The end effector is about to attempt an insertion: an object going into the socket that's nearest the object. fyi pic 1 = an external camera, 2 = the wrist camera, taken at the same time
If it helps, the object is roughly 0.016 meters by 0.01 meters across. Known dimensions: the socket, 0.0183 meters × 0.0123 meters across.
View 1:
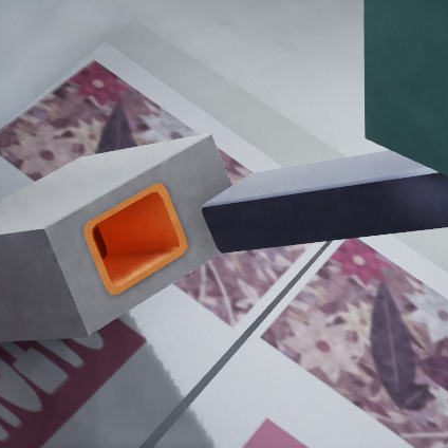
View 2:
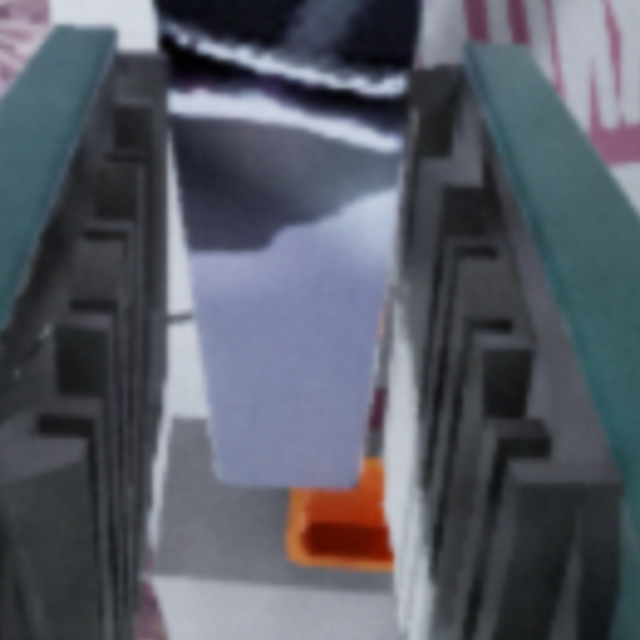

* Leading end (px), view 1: [236, 212]
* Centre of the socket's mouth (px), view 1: [136, 238]
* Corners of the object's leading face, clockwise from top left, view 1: [196, 206], [253, 170], [274, 218], [217, 256]
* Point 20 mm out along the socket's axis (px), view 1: [206, 229]
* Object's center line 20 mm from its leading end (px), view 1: [312, 202]
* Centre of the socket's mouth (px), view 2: [377, 513]
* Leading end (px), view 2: [289, 448]
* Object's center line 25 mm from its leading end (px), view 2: [289, 350]
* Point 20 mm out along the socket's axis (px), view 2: [391, 453]
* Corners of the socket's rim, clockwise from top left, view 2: [307, 461], [453, 471], [450, 565], [299, 555]
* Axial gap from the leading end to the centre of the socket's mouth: 16.1 mm
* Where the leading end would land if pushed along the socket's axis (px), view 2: [288, 497]
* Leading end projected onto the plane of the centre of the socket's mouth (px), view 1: [180, 220]
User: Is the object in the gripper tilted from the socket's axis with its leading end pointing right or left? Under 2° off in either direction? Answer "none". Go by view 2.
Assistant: none
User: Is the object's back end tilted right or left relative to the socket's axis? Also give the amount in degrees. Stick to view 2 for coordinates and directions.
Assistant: Left, 1°
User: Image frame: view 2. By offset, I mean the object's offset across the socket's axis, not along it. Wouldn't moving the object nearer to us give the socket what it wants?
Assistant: Yes
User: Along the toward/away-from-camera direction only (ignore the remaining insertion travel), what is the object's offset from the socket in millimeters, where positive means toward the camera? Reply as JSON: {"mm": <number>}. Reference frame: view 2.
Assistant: {"mm": -0.6}
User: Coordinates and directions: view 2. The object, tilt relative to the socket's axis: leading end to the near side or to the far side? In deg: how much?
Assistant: 0°
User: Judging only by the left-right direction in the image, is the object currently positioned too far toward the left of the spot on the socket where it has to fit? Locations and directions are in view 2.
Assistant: Yes
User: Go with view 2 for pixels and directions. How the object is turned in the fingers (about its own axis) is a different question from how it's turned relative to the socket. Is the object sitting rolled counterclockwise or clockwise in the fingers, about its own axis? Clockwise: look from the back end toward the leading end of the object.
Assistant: Clockwise
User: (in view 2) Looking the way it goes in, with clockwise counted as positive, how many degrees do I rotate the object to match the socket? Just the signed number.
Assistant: +2
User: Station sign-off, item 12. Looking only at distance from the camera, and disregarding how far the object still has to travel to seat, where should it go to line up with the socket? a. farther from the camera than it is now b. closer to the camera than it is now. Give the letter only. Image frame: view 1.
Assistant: b
